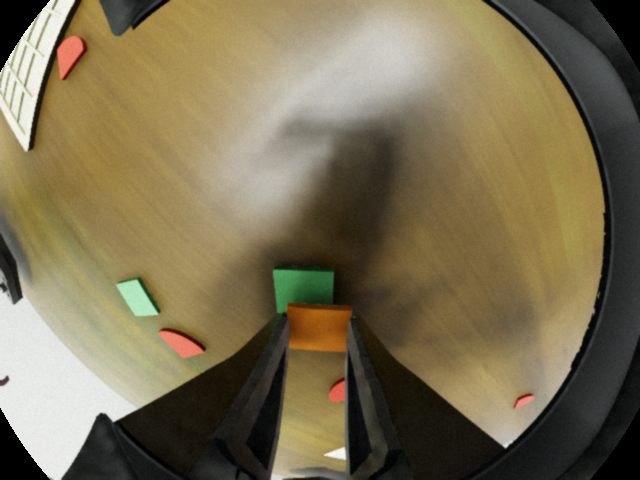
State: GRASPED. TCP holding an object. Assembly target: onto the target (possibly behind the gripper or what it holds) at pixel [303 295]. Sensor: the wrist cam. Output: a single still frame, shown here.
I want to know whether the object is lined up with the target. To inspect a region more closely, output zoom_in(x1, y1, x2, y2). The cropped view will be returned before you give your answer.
zoom_in(230, 250, 400, 420)
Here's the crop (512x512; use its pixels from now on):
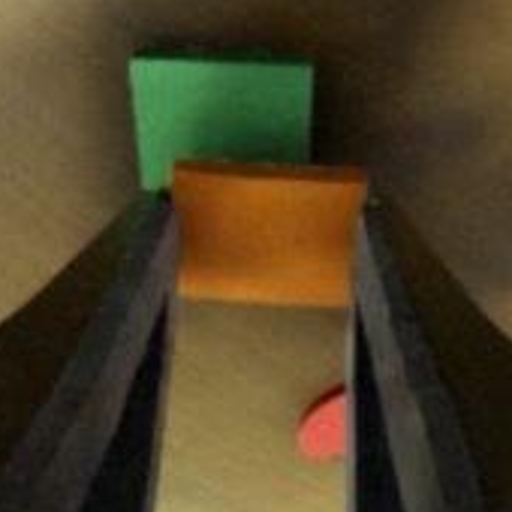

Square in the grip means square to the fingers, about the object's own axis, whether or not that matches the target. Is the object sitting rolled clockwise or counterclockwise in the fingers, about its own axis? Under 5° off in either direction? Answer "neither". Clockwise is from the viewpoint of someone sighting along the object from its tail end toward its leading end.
neither

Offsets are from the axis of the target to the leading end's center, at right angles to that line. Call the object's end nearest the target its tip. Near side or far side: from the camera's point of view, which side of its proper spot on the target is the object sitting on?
Far side

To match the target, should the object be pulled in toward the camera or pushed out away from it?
Pulled in

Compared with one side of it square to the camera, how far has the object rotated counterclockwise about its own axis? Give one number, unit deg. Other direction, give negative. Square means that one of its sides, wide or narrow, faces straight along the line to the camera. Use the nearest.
2
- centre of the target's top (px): [221, 136]
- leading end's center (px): [267, 229]
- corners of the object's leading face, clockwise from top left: [173, 155], [367, 168], [348, 290], [181, 279]
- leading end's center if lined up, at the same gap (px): [213, 179]
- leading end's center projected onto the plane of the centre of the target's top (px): [271, 186]
